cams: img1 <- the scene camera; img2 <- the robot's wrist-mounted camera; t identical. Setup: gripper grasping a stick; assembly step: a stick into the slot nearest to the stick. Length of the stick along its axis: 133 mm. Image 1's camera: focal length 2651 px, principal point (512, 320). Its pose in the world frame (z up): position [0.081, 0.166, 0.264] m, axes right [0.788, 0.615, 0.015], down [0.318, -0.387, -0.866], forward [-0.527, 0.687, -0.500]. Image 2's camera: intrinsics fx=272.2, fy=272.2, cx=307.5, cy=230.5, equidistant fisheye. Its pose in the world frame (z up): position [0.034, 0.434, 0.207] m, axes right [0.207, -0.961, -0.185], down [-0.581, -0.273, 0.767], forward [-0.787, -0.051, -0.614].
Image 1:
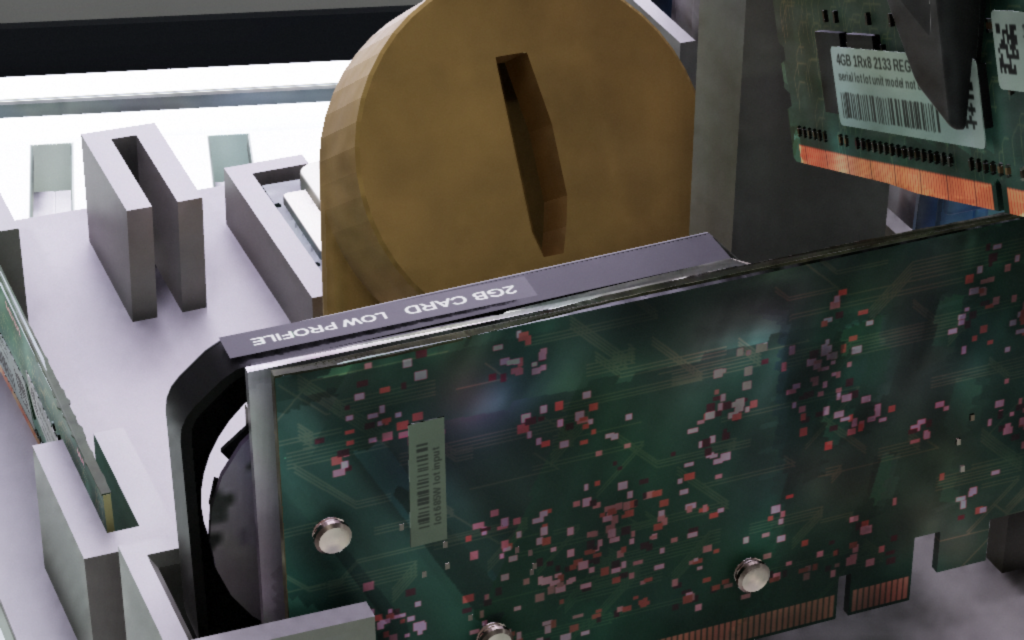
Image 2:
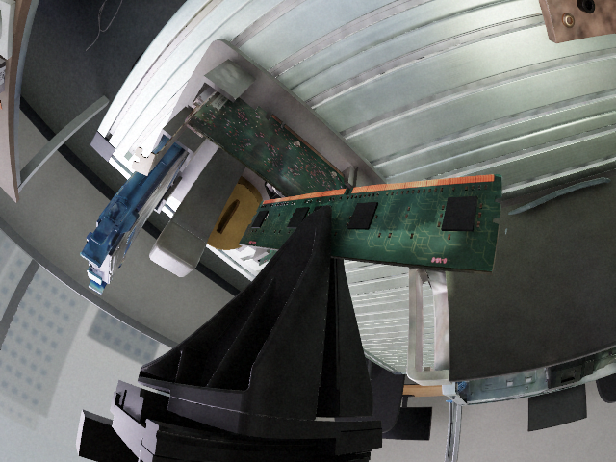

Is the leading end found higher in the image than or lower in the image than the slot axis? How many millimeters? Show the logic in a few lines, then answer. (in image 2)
Leading end at (251, 222), slot at (227, 215)
Gap along the axis ≈ 96.4 mm
Pushed straight in, it lands at (224, 216)
Its miss has a component of 0.3 px toward the bottom of the picture
Scale that way ≈ 1.06 px/mm
Offset = 0.3 / 1.06 = 0.3 mm
=> Lower, 0.3 mm
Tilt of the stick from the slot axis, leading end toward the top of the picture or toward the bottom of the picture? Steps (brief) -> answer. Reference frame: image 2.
Leading end at (251, 222)
50 mm back along its center line: (302, 221)
If it were straight, that would be at (281, 230)
The difference has a component of 7.4 px toward the top of the picture
At about 2.26 px/mm, that's 7.4 / 2.26 = 3.3 mm
Its tail end leans asin(3.3 / 50) = 4° that way, so its leading end points toward the bottom of the picture
=> Down
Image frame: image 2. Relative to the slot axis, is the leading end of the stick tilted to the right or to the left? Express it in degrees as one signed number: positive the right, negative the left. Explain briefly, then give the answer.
Leading end at (251, 222)
50 mm back along its center line: (302, 221)
If it were straight, that would be at (281, 230)
The difference has a component of 21.8 px to the right
At about 2.08 px/mm, that's 21.8 / 2.08 = 10.5 mm
Its tail end leans asin(10.5 / 50) = 12° that way, so its leading end points to the left
=> -12
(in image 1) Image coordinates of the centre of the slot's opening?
(537, 154)
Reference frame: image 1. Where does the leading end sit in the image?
(783, 53)
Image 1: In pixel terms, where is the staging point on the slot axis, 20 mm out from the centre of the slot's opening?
(577, 139)
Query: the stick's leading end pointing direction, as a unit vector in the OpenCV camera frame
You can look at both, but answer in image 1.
[-0.23, -0.13, 0.96]
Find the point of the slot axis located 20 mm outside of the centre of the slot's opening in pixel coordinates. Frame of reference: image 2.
(231, 216)
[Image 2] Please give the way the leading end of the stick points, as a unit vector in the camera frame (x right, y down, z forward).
[-0.63, -0.01, 0.77]
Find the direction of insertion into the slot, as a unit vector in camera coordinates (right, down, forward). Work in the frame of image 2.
[-0.46, -0.09, 0.88]
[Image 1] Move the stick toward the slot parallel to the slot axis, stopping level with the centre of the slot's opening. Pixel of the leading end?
(548, 140)
